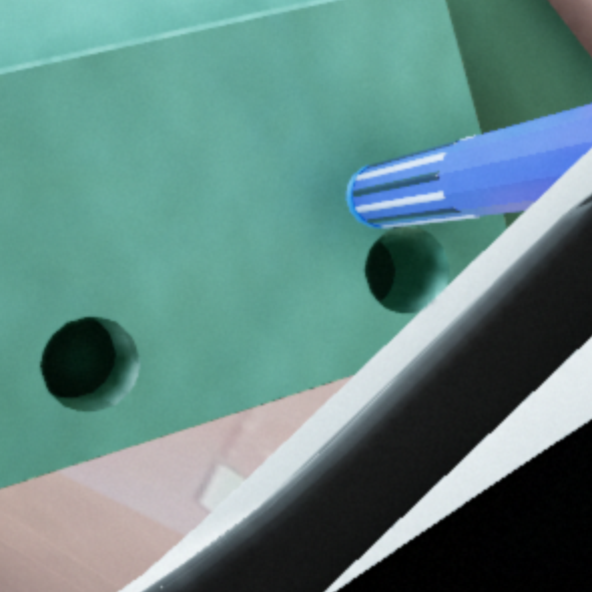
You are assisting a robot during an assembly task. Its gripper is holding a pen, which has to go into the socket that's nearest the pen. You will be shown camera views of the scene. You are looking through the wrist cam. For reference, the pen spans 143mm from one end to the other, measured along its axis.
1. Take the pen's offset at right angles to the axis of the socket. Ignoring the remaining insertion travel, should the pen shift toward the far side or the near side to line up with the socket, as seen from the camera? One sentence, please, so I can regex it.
It should shift toward the far side.
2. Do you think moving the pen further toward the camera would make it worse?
Yes
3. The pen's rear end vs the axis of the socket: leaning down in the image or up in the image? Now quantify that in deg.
0 deg
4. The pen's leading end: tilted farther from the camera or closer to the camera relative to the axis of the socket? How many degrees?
3 deg farther
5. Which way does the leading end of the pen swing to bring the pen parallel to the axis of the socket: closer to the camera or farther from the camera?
Closer
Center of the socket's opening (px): (407,270)
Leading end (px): (375,196)
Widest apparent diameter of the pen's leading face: 65 px
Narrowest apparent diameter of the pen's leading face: 62 px
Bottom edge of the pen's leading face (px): (378,228)
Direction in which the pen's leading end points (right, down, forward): [-0.36, 0.04, 0.93]
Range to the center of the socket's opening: 16.8 cm
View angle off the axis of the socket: 17 deg
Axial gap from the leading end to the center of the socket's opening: 3 mm
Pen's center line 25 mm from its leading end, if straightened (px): (450,181)
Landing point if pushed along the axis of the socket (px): (368,197)
